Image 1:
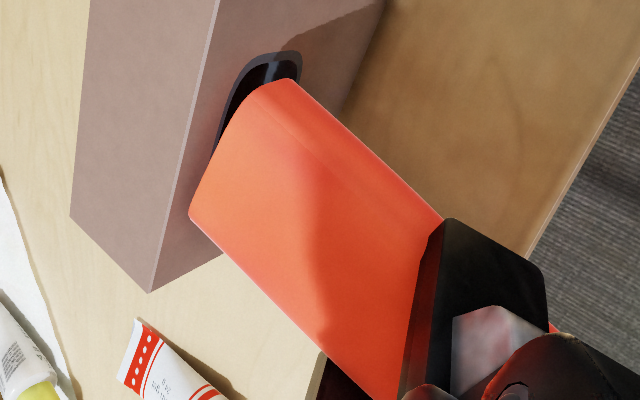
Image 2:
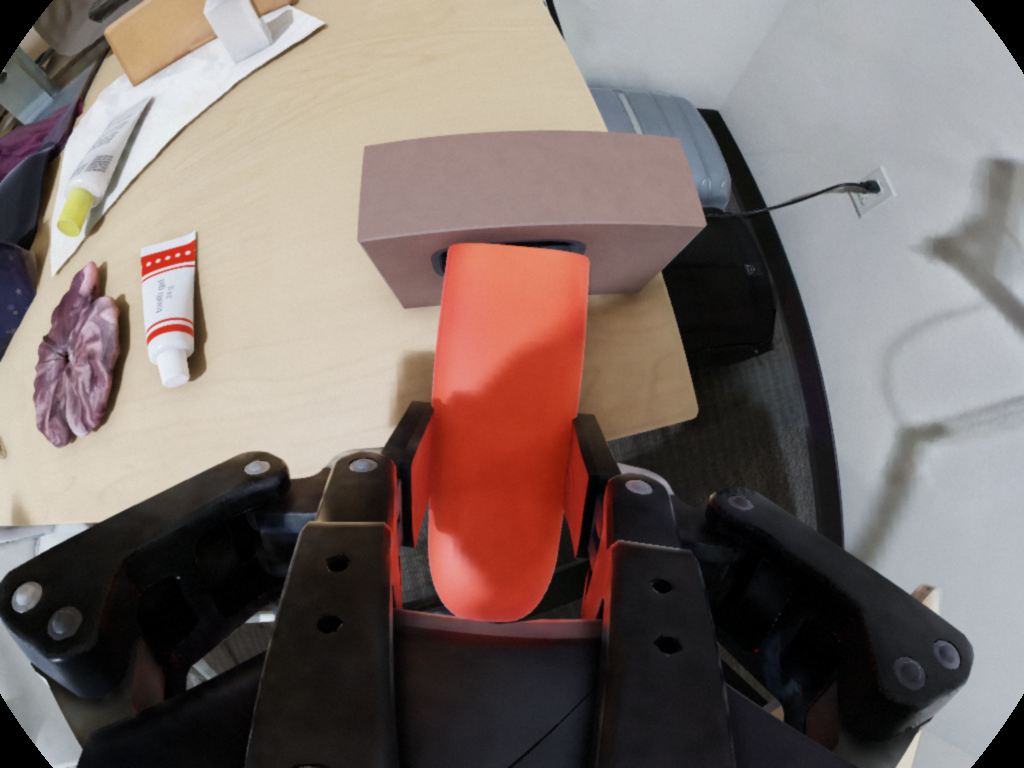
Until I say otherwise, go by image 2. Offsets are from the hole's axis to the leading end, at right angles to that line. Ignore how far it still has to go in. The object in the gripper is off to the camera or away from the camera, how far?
To the camera, 8.4 mm.
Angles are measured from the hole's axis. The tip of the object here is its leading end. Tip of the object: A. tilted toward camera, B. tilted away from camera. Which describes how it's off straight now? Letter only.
A
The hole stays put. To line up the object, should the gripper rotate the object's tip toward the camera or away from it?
Rotate the tip 4° away from the camera.
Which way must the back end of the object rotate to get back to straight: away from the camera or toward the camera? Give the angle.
Toward the camera, 4°
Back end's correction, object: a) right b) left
a
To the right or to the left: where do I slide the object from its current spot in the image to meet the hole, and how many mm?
To the left, 3.0 mm
